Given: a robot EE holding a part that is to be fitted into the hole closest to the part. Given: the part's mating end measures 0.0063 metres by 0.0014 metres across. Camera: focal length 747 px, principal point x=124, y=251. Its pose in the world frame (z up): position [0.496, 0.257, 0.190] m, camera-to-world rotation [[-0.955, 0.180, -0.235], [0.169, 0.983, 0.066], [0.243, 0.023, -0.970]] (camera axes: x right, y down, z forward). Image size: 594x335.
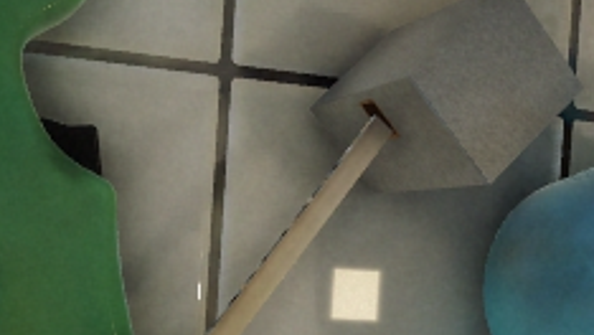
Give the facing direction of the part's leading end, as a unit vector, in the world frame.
[-0.78, -0.62, -0.07]

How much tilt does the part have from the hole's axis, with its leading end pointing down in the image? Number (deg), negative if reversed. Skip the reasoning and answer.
-8

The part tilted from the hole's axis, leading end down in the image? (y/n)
no

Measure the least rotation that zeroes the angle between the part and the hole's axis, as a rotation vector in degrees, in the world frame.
[-2, 4, -7]

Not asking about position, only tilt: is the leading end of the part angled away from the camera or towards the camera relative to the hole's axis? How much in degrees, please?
2 degrees away

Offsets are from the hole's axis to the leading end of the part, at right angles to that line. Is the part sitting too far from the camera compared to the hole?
No

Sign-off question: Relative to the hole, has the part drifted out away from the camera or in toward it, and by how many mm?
In toward the camera, 1.8 mm

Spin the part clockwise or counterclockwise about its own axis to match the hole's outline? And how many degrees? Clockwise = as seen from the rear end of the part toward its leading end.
Can't tell exactly from this view: probably between 25 degrees clockwise and 19 degrees counterclockwise. I'd look again from closer, or from another side.

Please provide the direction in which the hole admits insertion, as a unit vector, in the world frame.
[-0.85, -0.53, 0.00]

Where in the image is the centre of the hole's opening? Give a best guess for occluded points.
x=379, y=119

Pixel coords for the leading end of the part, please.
x=383, y=123

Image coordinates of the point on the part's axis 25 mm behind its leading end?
x=325, y=199

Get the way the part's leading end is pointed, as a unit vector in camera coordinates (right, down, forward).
[0.62, -0.75, 0.21]

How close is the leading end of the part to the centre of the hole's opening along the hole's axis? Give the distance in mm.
1.1 mm

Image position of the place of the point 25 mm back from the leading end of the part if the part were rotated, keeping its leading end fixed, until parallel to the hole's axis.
x=313, y=191

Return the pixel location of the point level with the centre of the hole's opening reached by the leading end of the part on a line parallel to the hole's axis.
x=386, y=120

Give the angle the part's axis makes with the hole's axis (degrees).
8
